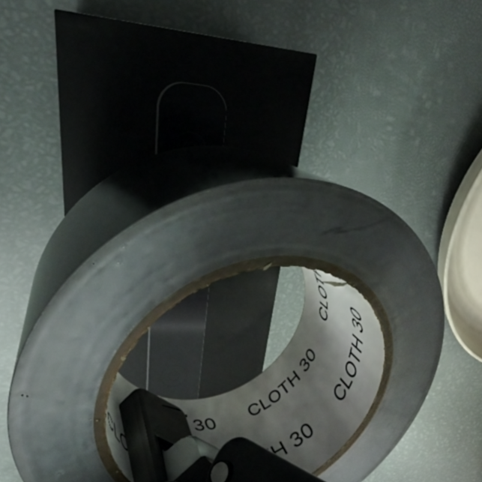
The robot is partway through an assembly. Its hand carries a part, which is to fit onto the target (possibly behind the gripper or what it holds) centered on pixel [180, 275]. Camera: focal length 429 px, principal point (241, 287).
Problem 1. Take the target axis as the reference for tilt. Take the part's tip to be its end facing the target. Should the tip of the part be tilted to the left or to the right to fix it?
The tip should be tilted to the right.

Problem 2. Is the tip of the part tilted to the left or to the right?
The tip is tilted to the left.

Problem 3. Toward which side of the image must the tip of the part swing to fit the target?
Right

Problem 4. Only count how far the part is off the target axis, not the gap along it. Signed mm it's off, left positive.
-5.5 mm

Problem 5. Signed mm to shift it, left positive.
5.5 mm

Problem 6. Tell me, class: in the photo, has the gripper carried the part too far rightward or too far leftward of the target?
It has carried it too far rightward.

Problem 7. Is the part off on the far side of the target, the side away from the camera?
No

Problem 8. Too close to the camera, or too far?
Too close.

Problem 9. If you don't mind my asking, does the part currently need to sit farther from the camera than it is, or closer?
farther
